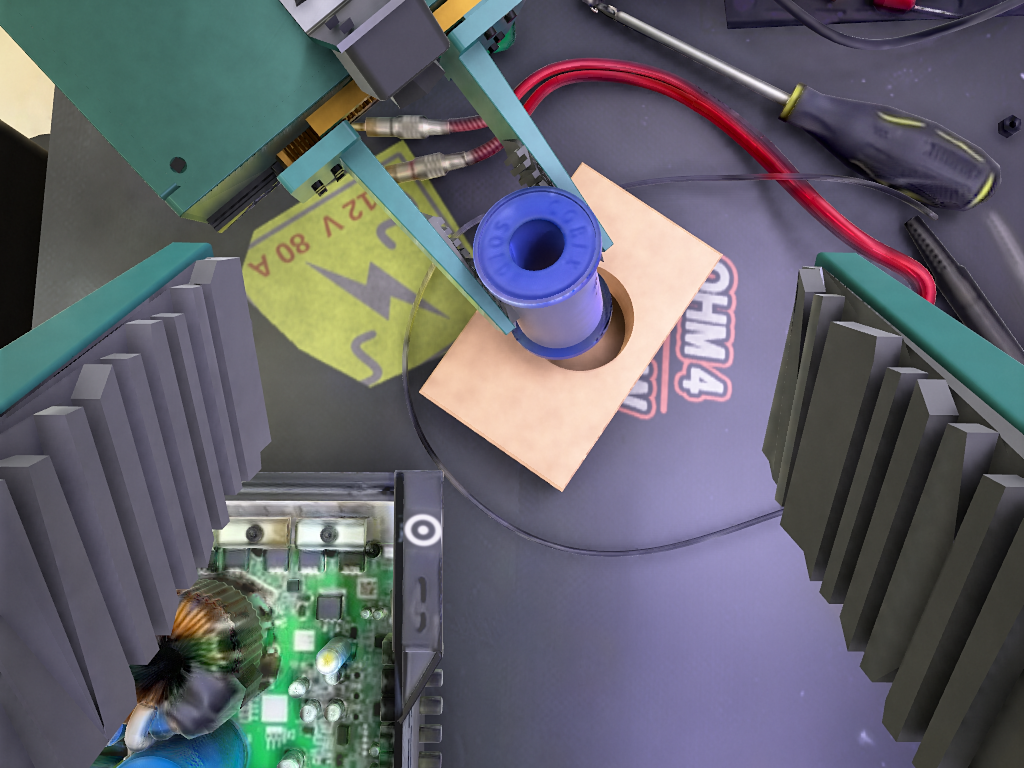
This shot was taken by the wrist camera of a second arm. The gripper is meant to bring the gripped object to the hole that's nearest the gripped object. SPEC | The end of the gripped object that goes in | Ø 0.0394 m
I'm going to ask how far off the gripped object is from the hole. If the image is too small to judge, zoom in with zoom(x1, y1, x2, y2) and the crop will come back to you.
zoom(450, 160, 710, 420)
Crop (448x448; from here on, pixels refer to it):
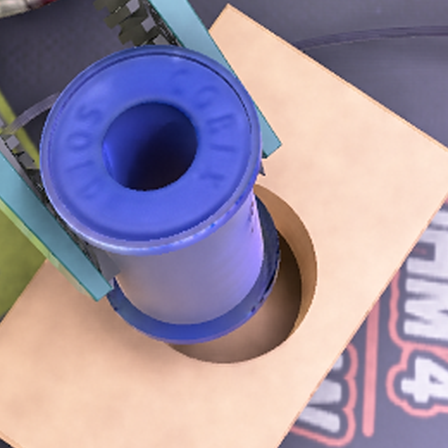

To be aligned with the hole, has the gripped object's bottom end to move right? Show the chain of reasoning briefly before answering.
Lower end at (188, 257), hole at (222, 269)
Gap along the axis ≈ 17.0 mm
Pushed straight in, it lands at (183, 273)
Its miss has a component of 39.4 px left
Scale that way ≈ 4.33 px/mm
Offset = 39.4 / 4.33 = 9.1 mm
So: Yes

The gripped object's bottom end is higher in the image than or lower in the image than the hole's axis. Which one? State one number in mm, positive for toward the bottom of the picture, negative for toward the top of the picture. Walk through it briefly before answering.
Lower end at (188, 257), hole at (222, 269)
Gap along the axis ≈ 17.0 mm
Pushed straight in, it lands at (183, 273)
Its miss has a component of 3.7 px toward the bottom of the picture
Scale that way ≈ 4.26 px/mm
Offset = 3.7 / 4.26 = 0.9 mm
So: 0.9

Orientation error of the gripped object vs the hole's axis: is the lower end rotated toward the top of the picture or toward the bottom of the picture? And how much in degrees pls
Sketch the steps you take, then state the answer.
Lower end at (188, 257)
50 mm back along its center line: (153, 153)
If it were straight, that would be at (206, 195)
The difference has a component of 44.9 px toward the top of the picture
At about 5.49 px/mm, that's 44.9 / 5.49 = 8.2 mm
Its back end leans asin(8.2 / 50) = 9° that way, so its lower end points toward the bottom of the picture
So: Down, 9°

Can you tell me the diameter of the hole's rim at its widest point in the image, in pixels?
188 px

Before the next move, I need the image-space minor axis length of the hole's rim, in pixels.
184 px

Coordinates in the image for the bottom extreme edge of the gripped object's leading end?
(187, 344)

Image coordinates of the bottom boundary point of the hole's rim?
(223, 363)

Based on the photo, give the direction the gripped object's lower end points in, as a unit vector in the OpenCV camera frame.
[0.19, 0.27, 0.94]

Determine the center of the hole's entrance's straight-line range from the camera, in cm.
28.5 cm

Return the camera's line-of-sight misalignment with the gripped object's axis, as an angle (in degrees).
23°

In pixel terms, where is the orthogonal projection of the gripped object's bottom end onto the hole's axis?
(230, 253)

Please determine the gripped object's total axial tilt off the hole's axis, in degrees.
14°
